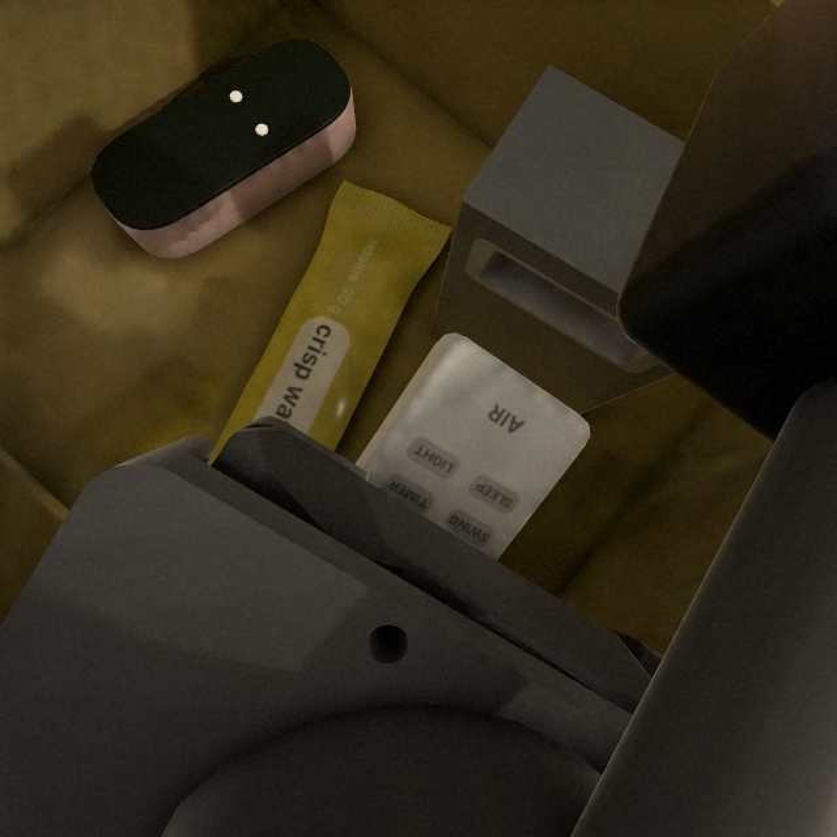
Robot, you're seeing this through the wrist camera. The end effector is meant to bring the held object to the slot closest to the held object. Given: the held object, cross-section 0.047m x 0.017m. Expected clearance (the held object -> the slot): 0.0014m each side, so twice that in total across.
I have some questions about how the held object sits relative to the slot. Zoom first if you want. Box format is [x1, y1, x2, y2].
[360, 230, 760, 630]
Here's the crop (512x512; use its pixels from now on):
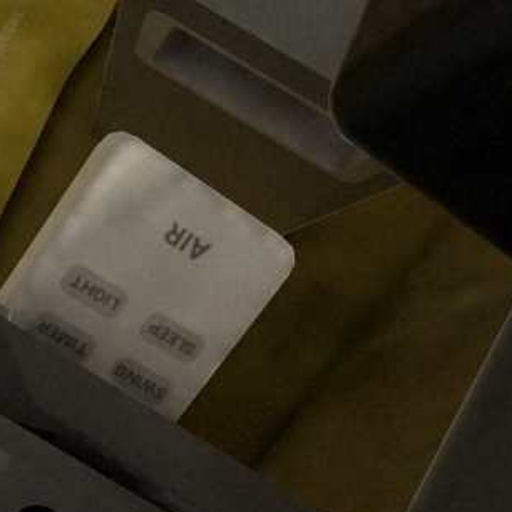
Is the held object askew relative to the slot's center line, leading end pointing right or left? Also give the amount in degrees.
5 degrees right
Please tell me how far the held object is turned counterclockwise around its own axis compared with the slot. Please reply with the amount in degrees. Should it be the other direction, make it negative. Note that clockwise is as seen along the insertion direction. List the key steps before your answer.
Across its leading end, its midline runs from (124,129) to (286,239)
Matched to the slot, that would run from (123,128) to (295,245)
So it's rolled about 16° clockwise
Answer: -16
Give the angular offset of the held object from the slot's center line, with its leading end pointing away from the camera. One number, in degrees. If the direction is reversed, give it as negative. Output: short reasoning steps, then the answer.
If it were straight, the held object would be seen about 71° from end-on
It's seen about 90° from end-on
Its rear end leans 90 - 71 = 19° away from the camera, so its leading end points towards the camera
Answer: -19
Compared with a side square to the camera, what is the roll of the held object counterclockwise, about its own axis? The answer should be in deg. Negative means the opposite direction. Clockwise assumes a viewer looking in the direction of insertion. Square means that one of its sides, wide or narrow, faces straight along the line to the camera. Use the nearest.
-21
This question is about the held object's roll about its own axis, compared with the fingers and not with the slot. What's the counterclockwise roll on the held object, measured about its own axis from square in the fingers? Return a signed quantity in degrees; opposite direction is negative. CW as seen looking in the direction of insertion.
-6
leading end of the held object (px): (208,186)
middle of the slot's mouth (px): (257,102)
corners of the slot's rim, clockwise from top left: (166,20), (382,149), (337,174), (150,62)
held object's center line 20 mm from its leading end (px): (153,263)
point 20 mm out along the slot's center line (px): (211,179)
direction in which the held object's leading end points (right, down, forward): [0.55, -0.81, -0.19]
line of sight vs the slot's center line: 63 degrees
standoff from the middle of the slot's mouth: 21.7 mm
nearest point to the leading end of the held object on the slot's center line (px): (207,186)
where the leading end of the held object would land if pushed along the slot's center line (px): (258,102)
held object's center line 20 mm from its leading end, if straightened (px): (160,267)
